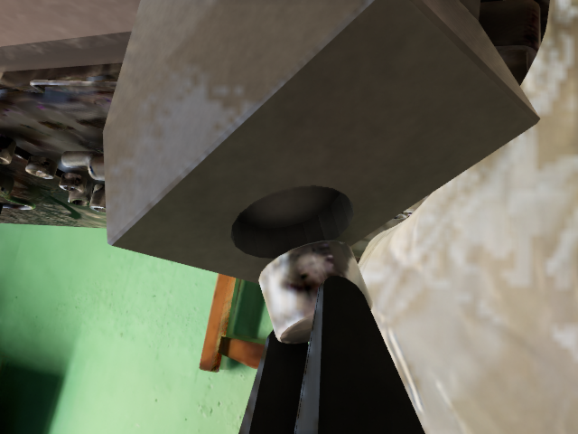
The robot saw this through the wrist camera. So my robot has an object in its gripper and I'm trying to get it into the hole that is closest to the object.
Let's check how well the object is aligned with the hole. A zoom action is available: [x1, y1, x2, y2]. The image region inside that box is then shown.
[230, 110, 460, 340]
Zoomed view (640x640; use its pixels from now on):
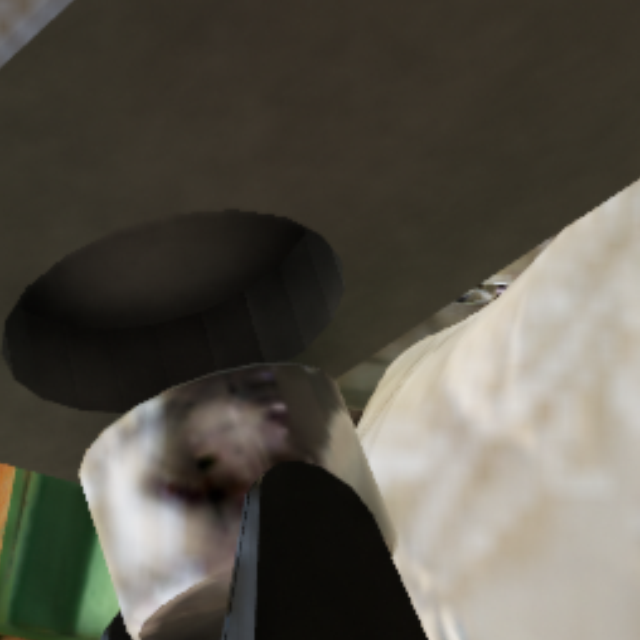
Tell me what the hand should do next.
Swing the object's tail end 5° left and 6° toward the camera, pivoting on its leading end. Move the object 6.1 mm toward the camera. Then guide it straight in.
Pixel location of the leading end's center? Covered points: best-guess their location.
(207,427)
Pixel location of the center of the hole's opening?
(175,320)
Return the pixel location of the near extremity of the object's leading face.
(194,373)
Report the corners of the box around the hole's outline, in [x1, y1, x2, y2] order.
[3, 211, 343, 412]
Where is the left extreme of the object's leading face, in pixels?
(77,473)
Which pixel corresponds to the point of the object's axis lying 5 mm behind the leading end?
(231,494)
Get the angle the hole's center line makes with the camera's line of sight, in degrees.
58°
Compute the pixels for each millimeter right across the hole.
15.4
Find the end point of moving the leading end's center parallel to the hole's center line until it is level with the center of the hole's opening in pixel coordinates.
(190,365)
